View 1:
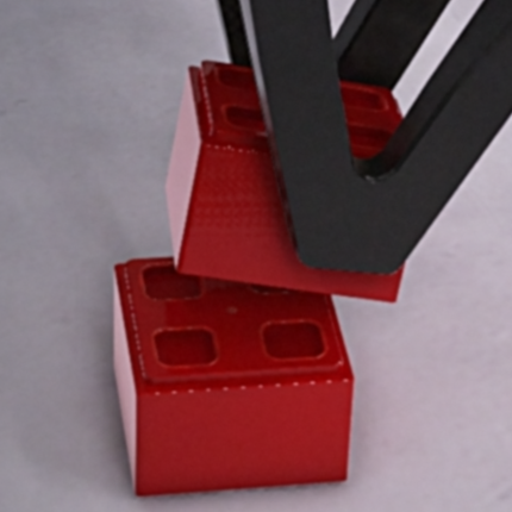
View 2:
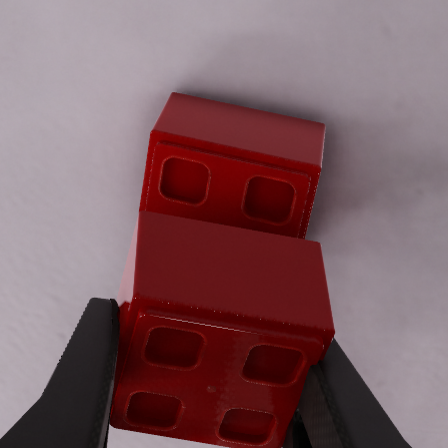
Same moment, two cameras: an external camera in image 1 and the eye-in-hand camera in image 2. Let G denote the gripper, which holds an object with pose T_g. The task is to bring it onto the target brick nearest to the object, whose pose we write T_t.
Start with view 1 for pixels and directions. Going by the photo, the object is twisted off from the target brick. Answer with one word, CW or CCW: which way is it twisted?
CW
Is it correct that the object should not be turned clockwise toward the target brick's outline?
Yes
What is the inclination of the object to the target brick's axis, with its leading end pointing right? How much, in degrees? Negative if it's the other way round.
-9
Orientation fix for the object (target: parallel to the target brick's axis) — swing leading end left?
No
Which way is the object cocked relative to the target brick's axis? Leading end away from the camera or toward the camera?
Toward
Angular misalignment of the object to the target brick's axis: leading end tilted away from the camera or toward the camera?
Toward
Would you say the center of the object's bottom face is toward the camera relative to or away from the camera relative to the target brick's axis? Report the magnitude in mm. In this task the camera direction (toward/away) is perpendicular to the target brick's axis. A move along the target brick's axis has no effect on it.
Away, 2.0 mm
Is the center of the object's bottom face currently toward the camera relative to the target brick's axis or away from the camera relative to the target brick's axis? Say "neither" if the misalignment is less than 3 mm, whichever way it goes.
neither
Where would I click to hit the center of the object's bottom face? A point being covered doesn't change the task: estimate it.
(277, 243)
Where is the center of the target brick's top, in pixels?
(231, 309)
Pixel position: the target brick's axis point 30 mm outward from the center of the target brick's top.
(237, 135)
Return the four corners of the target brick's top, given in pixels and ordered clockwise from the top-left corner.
(122, 257), (313, 246), (346, 364), (144, 378)
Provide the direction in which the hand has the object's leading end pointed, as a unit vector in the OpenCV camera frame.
[-0.21, 0.90, 0.39]
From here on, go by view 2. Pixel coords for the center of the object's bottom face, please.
(209, 289)
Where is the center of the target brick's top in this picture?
(219, 227)
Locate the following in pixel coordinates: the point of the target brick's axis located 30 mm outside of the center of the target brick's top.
(190, 324)
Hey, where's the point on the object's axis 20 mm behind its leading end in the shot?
(211, 383)
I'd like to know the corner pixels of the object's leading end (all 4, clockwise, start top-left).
(139, 208), (322, 241), (271, 361), (107, 333)
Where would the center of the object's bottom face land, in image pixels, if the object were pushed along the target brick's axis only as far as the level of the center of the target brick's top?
(218, 257)
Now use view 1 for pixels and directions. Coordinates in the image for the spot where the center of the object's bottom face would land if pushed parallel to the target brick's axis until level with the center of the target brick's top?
(274, 303)
